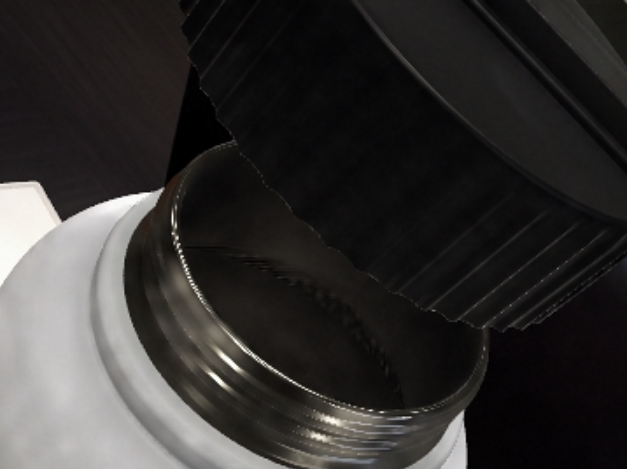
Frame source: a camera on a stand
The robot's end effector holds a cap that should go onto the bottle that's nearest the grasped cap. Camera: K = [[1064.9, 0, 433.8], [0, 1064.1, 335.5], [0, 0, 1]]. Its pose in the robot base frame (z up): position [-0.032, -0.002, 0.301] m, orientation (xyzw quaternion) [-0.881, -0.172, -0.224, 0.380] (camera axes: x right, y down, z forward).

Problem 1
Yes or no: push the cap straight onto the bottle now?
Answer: No. Tilt the cap's back end 8° left and 5° to the near side, pivoting on its leading end. Move the cap 5.9 mm right and 3.1 mm to the far side. Then push it straight on.
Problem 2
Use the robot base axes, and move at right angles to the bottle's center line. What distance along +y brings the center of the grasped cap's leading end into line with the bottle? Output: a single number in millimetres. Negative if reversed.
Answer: +2.0
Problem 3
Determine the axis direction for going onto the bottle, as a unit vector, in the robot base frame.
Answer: [0.00, 0.00, -1.00]
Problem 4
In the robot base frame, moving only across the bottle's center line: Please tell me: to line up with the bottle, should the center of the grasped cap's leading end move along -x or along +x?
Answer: +x
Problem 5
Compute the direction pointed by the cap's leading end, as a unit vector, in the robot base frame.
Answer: [-0.15, -0.06, -0.99]
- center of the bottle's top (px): (342, 266)
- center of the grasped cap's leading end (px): (391, 132)
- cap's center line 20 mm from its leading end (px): (486, 32)
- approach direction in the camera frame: [-0.53, 0.59, 0.61]
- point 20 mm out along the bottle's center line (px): (406, 181)
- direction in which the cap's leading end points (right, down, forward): [-0.65, 0.56, 0.52]
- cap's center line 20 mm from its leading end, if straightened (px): (468, 23)
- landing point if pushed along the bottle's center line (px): (304, 254)
